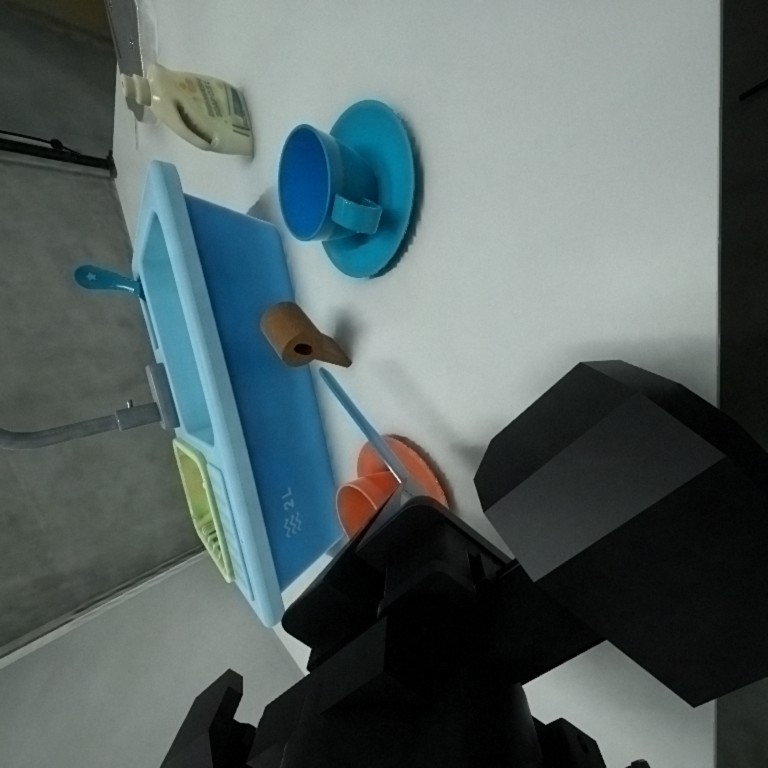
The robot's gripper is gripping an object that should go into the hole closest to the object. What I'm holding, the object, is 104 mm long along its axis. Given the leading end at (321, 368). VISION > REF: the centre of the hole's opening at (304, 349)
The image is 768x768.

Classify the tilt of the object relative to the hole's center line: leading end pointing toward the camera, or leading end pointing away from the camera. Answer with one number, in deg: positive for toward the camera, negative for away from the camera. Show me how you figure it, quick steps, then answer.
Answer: Leading end at (321, 368)
50 mm back along its center line: (367, 429)
If it were straight, that would be at (366, 427)
The difference has a component of 2.6 px away from the camera
At about 0.63 px/mm, that's 2.6 / 0.63 = 4.1 mm
Its tail end leans asin(4.1 / 50) = 5° that way, so its leading end points toward the camera
Answer: 5

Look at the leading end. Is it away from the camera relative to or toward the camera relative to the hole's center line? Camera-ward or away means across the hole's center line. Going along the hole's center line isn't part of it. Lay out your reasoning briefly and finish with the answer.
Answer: Leading end at (321, 368), hole at (304, 349)
Gap along the axis ≈ 26.4 mm
Pushed straight in, it lands at (301, 341)
Its miss has a component of 8.0 px toward the camera
Scale that way ≈ 0.97 px/mm
Offset = 8.0 / 0.97 = 8.2 mm
Answer: Toward
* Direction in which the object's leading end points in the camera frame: [-0.60, -0.72, 0.35]
